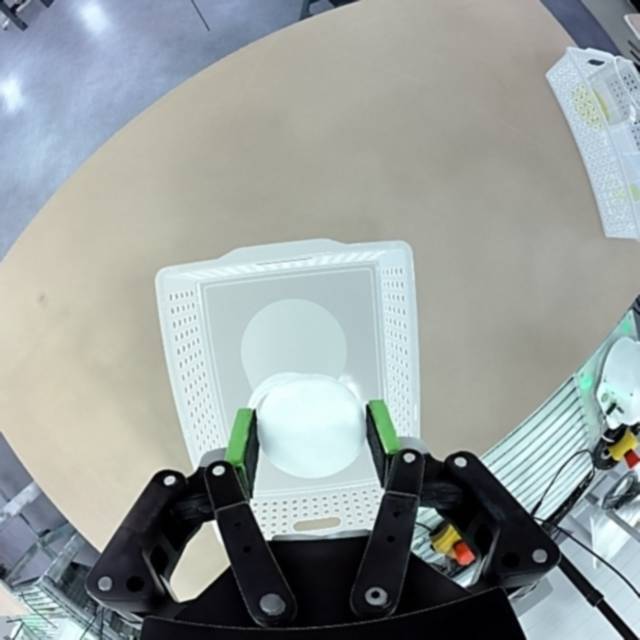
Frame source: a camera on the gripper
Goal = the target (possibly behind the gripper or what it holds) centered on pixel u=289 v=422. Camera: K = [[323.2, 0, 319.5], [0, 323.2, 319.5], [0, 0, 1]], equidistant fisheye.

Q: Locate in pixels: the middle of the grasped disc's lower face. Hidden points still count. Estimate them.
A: (311, 422)
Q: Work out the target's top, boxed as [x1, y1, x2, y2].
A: [245, 380, 333, 459]
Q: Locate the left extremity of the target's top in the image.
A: (244, 421)
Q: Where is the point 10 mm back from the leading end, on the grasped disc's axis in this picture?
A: (312, 430)
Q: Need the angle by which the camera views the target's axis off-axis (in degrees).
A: 26°
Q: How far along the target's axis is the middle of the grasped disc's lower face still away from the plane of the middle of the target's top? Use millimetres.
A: 1 mm
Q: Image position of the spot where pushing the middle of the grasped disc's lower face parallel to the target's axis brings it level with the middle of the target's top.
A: (311, 421)
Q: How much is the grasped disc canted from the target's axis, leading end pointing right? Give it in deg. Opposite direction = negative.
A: 1
